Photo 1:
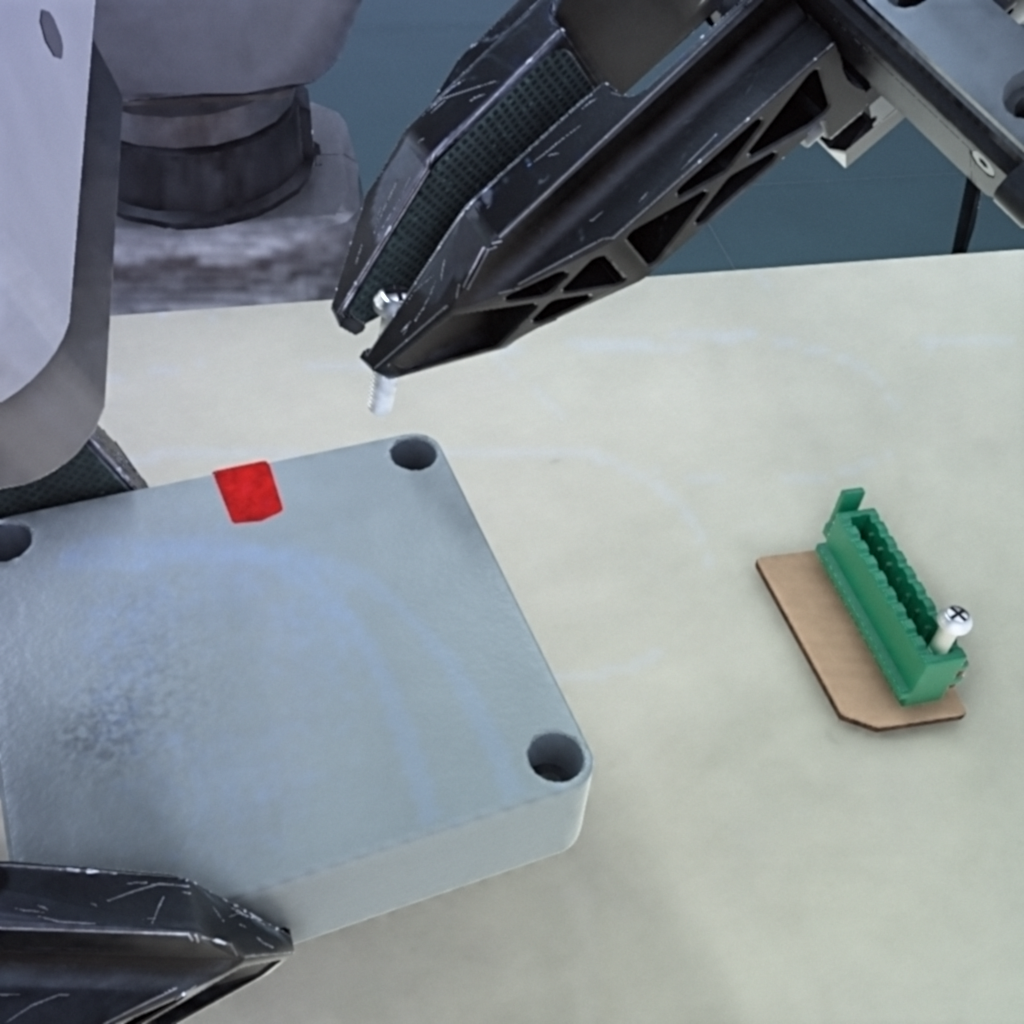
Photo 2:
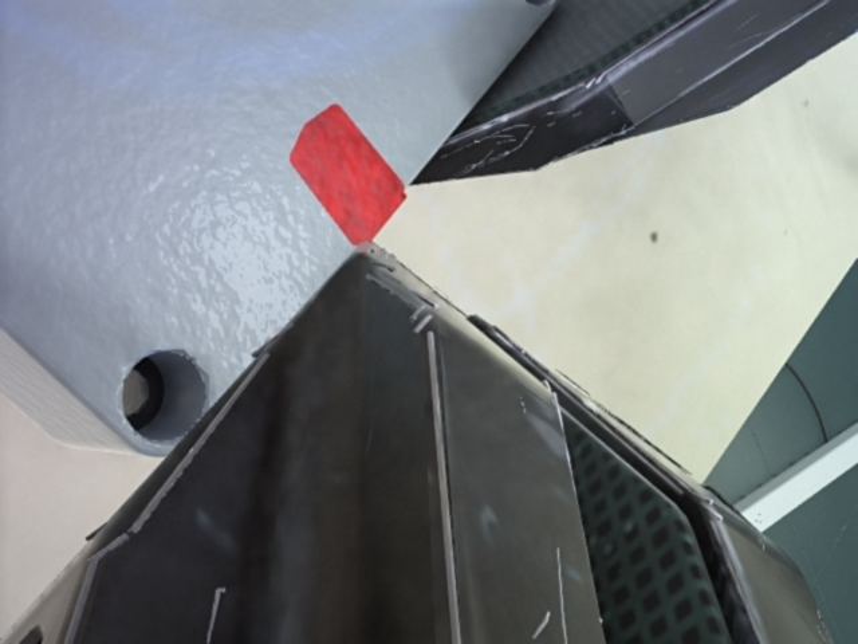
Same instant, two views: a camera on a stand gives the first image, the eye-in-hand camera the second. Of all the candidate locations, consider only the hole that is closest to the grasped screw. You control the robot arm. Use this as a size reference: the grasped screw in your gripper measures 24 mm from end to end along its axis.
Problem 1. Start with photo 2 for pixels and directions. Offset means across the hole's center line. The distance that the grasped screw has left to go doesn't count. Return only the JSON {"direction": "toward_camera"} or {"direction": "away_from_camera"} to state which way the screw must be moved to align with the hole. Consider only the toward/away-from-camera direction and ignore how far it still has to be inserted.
{"direction": "toward_camera"}
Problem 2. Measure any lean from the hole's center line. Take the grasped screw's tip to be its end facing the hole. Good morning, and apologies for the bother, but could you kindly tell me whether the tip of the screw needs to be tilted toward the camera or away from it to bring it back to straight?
Toward
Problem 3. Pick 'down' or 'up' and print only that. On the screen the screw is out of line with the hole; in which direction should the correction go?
down
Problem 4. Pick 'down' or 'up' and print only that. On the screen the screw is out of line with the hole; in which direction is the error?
up
